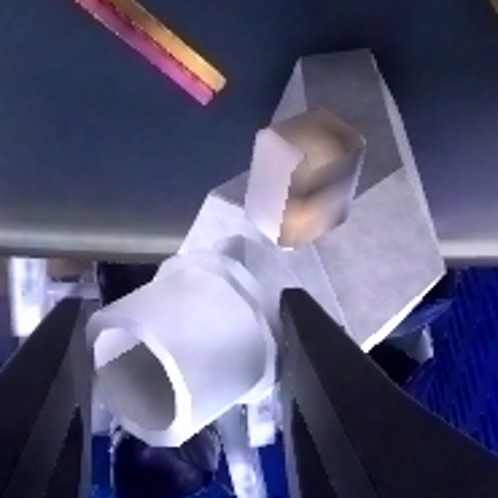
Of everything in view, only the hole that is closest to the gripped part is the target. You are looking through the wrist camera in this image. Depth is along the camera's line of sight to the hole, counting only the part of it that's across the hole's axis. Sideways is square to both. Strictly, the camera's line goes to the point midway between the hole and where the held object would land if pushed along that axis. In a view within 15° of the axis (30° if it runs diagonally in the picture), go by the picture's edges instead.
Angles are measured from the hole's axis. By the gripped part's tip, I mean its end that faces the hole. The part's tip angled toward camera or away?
away

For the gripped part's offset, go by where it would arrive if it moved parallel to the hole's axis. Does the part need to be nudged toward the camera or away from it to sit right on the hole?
Away from it

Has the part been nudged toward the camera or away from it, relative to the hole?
Toward it
